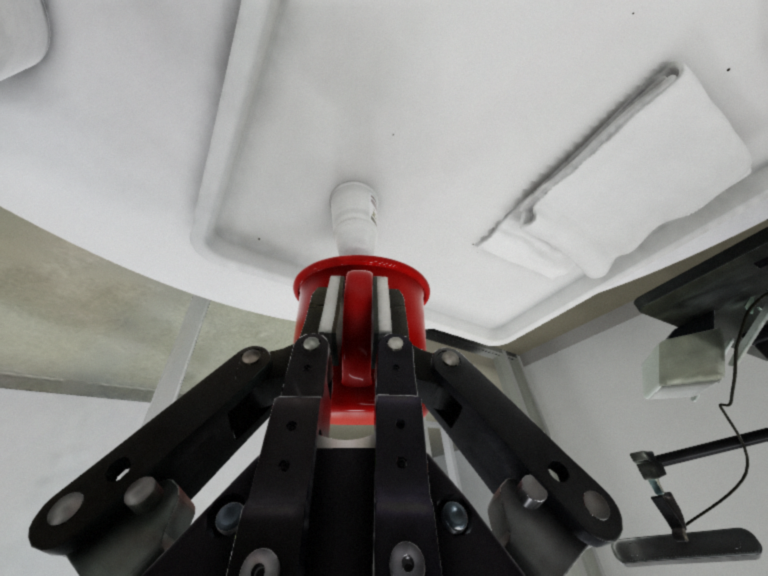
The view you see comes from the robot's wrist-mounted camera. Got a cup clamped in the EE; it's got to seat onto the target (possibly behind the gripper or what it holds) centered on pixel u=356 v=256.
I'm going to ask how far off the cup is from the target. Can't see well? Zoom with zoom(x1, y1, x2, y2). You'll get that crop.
zoom(240, 190, 480, 430)
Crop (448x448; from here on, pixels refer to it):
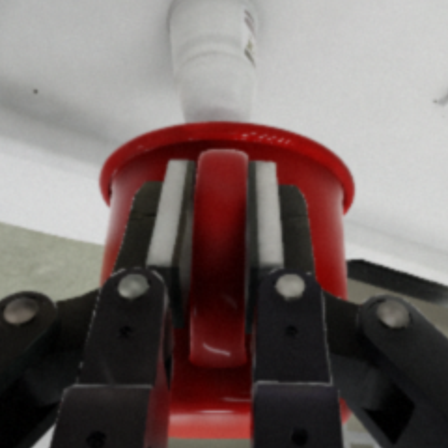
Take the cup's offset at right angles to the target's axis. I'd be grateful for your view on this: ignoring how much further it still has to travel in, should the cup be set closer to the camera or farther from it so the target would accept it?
farther
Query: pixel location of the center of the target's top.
[217, 124]
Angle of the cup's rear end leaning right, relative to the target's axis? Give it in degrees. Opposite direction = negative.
-4
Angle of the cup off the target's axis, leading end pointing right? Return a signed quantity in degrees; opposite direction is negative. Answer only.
4
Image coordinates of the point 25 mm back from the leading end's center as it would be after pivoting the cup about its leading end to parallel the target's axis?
[231, 246]
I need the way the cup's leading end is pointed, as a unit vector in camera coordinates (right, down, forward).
[0.00, -0.87, 0.49]
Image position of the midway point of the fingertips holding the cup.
[222, 192]
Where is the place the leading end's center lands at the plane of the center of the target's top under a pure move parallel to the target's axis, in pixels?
[225, 112]
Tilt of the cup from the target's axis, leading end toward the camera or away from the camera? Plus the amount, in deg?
10 degrees toward
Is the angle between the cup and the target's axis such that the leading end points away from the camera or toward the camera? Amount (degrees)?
10 degrees toward
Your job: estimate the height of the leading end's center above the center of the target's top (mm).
40.5
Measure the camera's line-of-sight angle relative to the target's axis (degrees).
45
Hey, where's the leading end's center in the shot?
[228, 189]
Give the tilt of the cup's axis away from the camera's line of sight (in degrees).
62
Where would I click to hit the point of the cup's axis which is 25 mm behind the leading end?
[226, 252]
